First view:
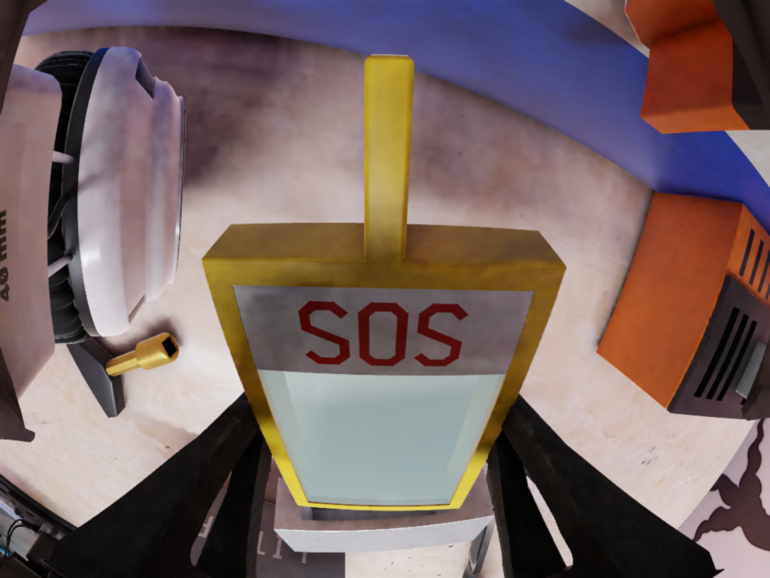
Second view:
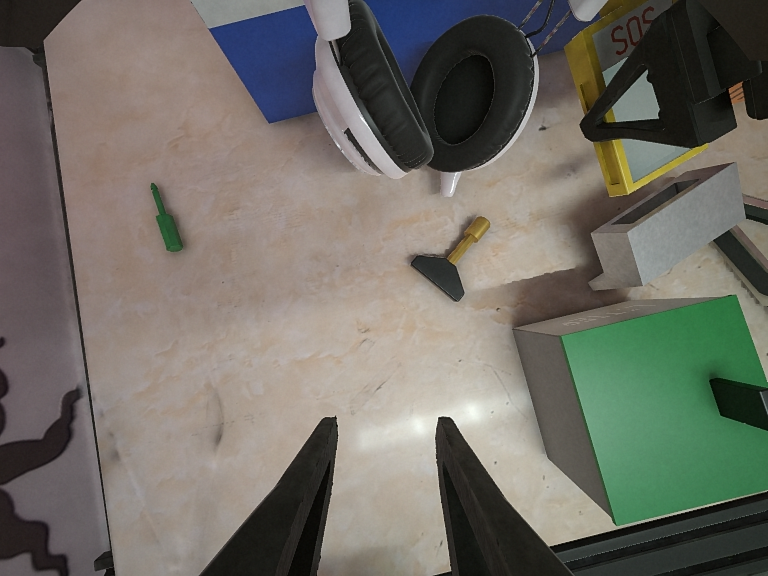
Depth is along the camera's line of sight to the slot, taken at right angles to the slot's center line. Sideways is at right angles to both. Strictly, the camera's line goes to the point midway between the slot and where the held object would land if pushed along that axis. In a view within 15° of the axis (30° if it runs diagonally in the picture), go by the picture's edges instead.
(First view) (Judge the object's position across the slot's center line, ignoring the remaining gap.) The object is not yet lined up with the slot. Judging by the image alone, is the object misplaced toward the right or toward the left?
Toward the right
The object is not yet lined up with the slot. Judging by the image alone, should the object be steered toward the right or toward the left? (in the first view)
Toward the left
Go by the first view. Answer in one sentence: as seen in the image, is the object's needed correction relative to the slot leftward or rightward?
Its needed correction is leftward.
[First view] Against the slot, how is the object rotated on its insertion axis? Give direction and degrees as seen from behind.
Clockwise 4°
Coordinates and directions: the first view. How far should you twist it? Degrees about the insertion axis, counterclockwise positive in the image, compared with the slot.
+4
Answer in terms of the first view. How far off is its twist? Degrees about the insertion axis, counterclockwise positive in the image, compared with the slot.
-4
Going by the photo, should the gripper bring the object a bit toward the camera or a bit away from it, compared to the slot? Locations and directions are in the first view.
A bit away from the camera, 4.2 mm.
